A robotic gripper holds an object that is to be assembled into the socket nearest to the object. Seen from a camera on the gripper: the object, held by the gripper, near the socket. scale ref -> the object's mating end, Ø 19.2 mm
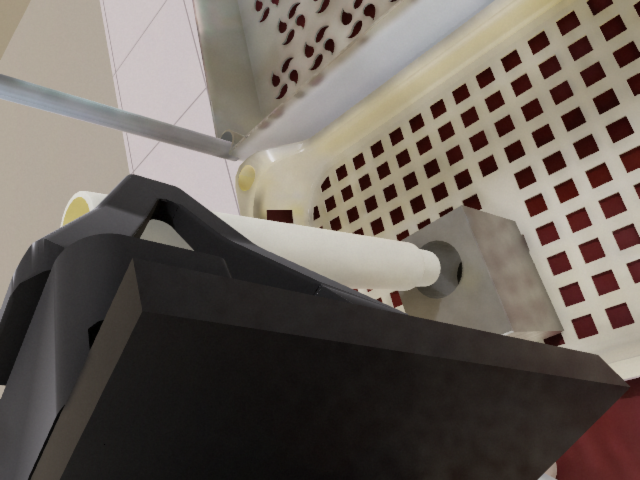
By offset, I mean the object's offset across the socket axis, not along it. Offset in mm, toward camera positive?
2.5 mm
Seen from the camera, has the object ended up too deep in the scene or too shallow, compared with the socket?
Too shallow
